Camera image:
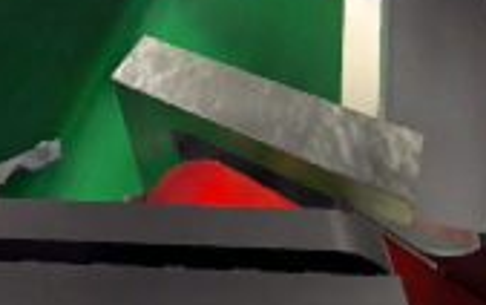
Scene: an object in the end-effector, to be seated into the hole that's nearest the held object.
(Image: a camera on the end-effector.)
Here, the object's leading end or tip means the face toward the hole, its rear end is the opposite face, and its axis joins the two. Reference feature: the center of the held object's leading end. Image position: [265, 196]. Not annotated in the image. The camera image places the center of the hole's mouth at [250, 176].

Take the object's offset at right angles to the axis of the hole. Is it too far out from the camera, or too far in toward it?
Too far in toward the camera, 12.4 mm.

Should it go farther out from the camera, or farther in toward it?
Farther out from the camera, 12.4 mm.

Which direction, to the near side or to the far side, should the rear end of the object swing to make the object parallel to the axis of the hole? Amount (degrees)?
0°

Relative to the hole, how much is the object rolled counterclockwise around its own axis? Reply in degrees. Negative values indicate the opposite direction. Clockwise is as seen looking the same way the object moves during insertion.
-8

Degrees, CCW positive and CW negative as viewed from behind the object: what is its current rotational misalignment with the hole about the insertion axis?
-8°

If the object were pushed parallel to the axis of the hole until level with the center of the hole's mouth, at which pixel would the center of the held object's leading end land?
[276, 168]

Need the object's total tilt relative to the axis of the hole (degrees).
1°
